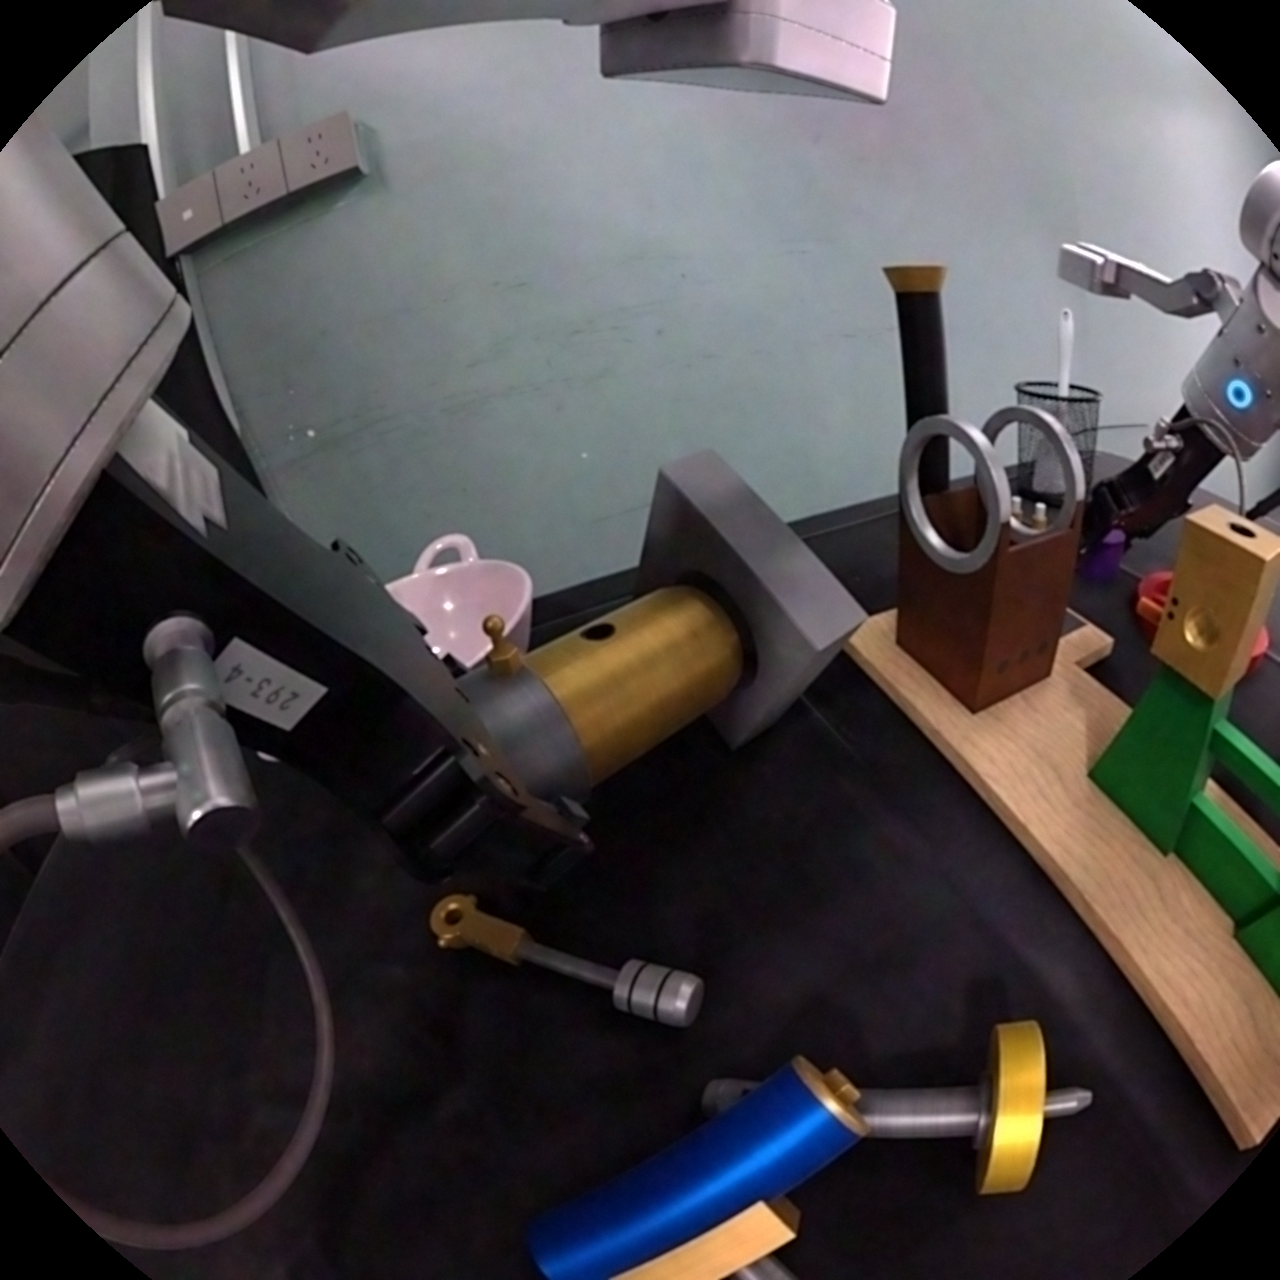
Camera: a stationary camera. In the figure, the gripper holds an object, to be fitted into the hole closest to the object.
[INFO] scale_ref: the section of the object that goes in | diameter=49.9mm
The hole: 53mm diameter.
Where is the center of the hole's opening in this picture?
(712, 631)

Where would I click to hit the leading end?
(699, 639)

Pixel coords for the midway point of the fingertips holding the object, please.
(502, 754)

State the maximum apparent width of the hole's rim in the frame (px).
134 px

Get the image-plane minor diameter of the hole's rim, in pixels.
64 px

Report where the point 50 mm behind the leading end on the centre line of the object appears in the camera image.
(600, 697)

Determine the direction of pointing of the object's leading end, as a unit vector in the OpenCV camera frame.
[0.75, -0.40, 0.52]

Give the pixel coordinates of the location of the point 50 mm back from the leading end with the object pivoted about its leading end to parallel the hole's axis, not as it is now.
(592, 698)

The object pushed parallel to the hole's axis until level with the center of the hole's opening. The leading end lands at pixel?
(708, 634)

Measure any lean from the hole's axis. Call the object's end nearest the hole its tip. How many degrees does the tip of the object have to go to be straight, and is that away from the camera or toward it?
10°, toward the camera

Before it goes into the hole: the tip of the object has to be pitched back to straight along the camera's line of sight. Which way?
Toward the lens

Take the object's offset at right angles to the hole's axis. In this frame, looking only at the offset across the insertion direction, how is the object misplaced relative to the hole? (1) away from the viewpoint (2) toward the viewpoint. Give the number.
1
